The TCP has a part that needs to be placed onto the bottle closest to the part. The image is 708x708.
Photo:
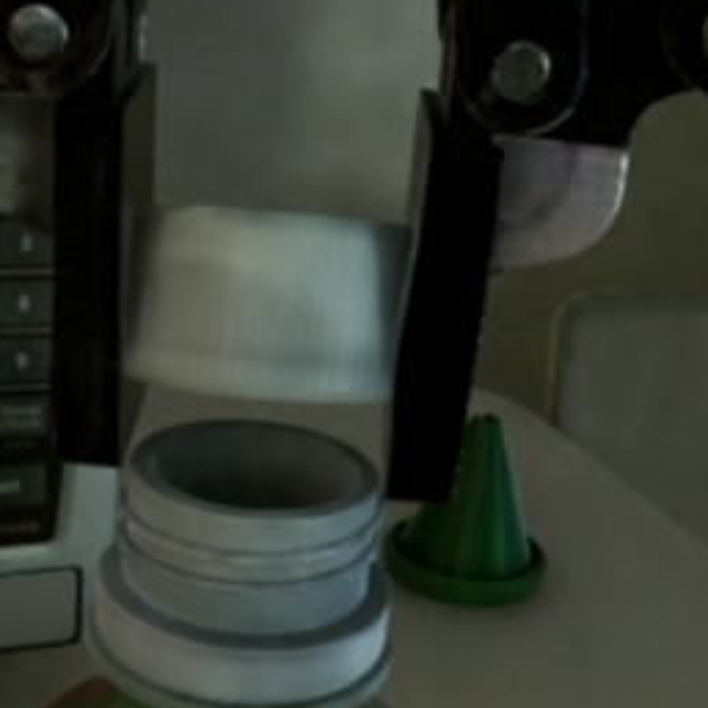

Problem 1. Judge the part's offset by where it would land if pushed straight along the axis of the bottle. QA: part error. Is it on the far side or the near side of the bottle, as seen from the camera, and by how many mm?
Far side, 4 mm
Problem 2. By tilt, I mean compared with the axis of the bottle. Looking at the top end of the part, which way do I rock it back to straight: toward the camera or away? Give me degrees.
Toward the camera, 14°
